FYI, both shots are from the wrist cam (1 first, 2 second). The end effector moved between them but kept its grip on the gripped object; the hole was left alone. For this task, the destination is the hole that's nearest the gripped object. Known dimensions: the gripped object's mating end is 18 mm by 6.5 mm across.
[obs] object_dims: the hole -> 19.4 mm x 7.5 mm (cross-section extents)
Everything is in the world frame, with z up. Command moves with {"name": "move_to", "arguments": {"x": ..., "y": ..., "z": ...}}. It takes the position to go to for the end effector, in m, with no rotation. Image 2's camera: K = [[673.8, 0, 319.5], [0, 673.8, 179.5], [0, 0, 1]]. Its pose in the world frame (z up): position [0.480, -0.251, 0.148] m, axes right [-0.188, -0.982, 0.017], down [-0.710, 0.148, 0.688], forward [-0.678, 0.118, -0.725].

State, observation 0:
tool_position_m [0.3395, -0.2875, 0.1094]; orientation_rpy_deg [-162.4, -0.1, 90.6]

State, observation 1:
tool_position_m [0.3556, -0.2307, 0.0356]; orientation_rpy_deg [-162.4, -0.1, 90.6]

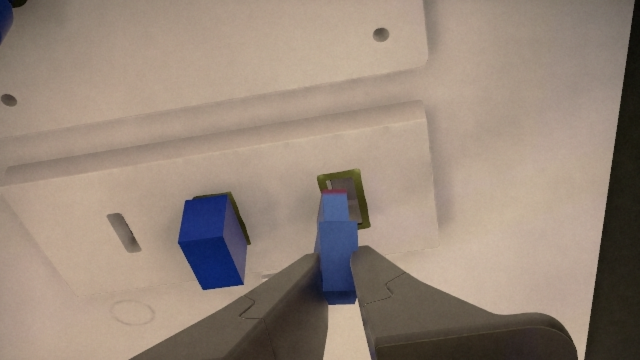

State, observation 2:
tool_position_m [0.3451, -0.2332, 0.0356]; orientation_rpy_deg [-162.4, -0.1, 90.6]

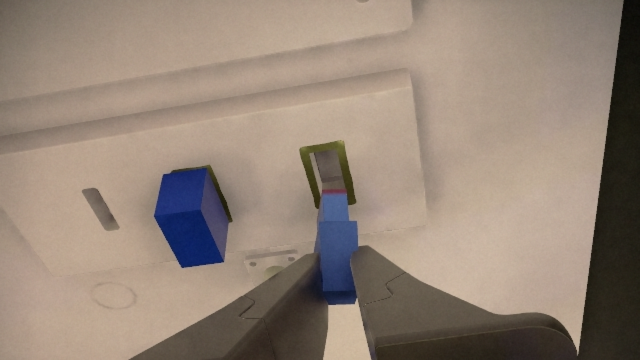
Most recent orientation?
[-162.4, -0.1, 90.6]
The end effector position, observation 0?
[0.3395, -0.2875, 0.1094]
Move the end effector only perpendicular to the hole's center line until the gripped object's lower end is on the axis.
{"name": "move_to", "arguments": {"x": 0.3509, "y": -0.2339, "z": 0.0356}}
